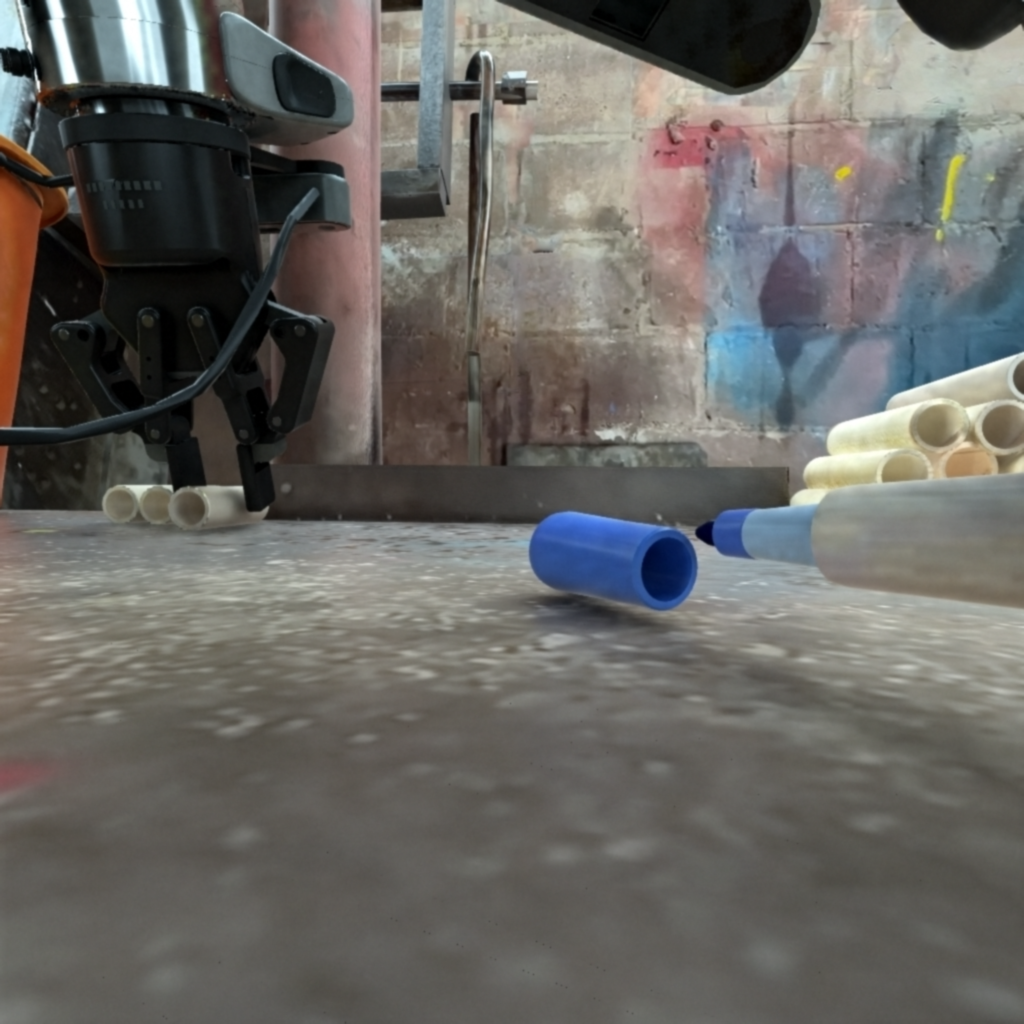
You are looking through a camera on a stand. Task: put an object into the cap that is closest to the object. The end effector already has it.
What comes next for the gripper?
Swing the object's tail end 3.1° toward the bottom of the picture, pivoting on its leading end. Move the object 7.1 mm toward the bottom of the picture and 2.7 mm nearer to the camera. Then guide it straight in.
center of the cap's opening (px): [667, 569]
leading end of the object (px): [698, 532]
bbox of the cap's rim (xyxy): [641, 537, 691, 601]
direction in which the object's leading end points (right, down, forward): [-0.47, 0.01, 0.88]
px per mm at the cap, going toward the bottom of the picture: 5.7
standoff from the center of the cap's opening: 3.5 mm
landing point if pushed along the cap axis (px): [684, 531]
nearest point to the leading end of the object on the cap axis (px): [680, 572]
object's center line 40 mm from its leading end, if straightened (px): [937, 556]
